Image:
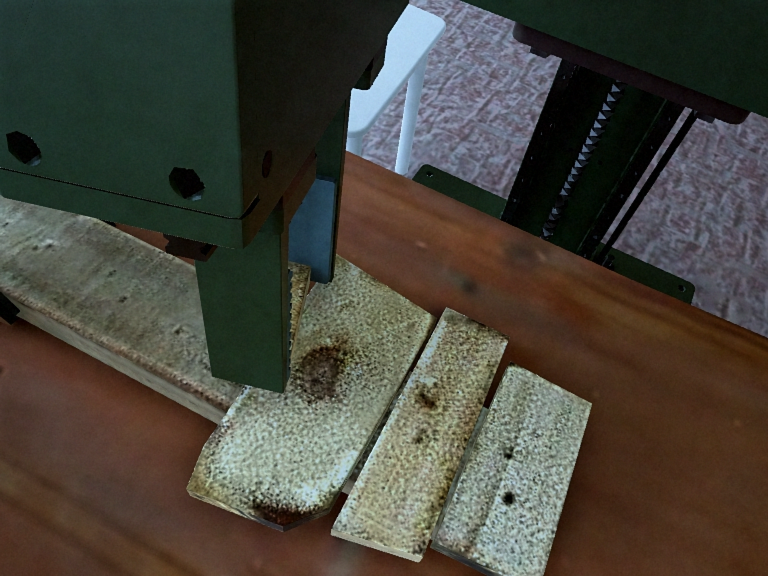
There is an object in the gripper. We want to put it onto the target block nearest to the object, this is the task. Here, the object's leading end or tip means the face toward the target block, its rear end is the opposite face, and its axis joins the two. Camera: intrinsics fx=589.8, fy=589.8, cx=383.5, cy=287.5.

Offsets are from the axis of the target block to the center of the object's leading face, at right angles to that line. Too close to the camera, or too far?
Too far.
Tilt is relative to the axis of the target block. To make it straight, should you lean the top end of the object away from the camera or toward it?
toward
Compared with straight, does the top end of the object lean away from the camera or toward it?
away
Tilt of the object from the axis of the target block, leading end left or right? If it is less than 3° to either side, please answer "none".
left
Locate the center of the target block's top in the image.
[322, 381]
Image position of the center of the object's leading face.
[277, 321]
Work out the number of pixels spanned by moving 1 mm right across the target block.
2.8
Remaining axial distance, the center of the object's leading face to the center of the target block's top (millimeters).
10.4 mm
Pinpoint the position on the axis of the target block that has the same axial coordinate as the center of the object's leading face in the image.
[322, 368]
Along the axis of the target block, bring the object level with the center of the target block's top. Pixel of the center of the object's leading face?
[278, 336]
